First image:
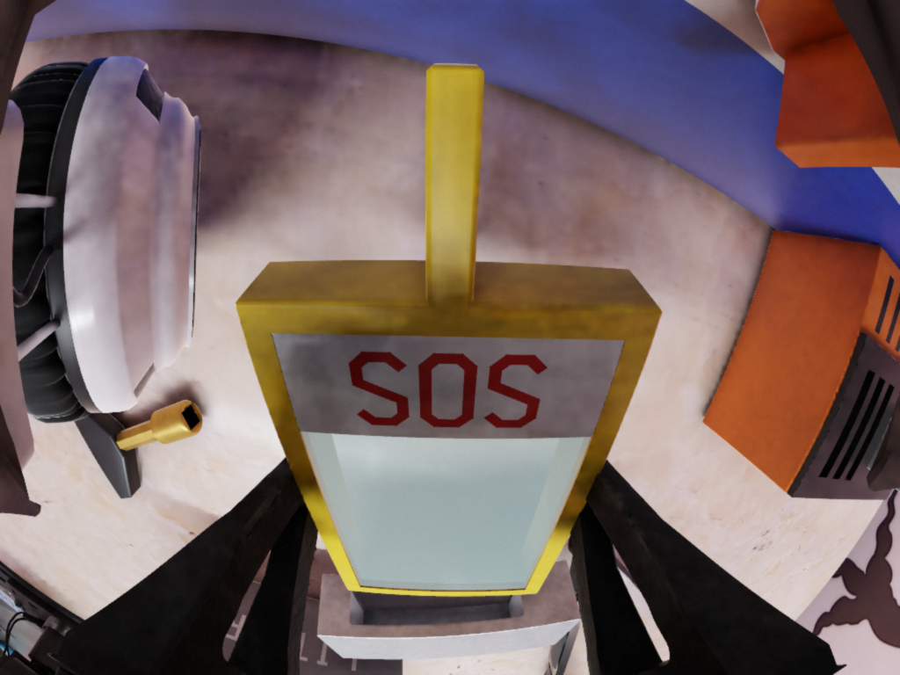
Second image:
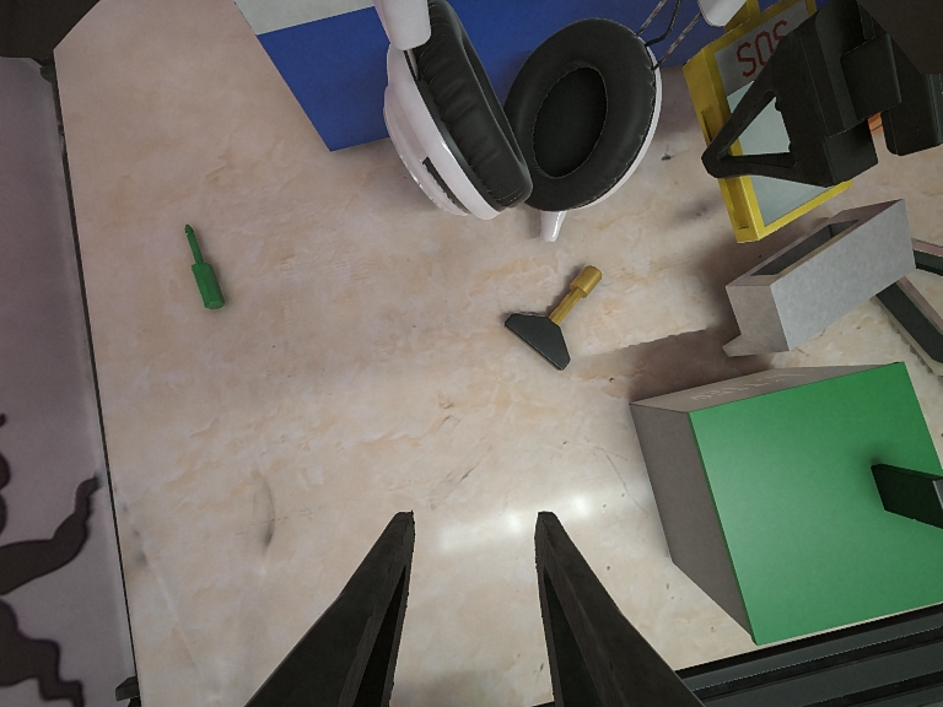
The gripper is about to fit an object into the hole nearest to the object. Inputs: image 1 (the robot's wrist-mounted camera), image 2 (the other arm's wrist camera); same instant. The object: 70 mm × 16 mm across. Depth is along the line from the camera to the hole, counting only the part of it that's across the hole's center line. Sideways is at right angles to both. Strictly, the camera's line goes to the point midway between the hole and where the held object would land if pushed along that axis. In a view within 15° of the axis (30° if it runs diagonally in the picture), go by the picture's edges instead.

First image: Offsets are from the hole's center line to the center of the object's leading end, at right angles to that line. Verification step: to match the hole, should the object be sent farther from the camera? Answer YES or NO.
NO
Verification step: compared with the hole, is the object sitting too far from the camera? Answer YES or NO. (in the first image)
YES
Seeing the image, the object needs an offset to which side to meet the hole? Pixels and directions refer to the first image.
The left
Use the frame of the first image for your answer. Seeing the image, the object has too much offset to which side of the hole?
The right
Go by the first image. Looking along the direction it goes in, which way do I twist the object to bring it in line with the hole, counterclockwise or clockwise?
Twist it 4° counterclockwise.
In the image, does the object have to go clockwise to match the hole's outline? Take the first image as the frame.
No.
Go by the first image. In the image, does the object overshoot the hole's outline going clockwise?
Yes.
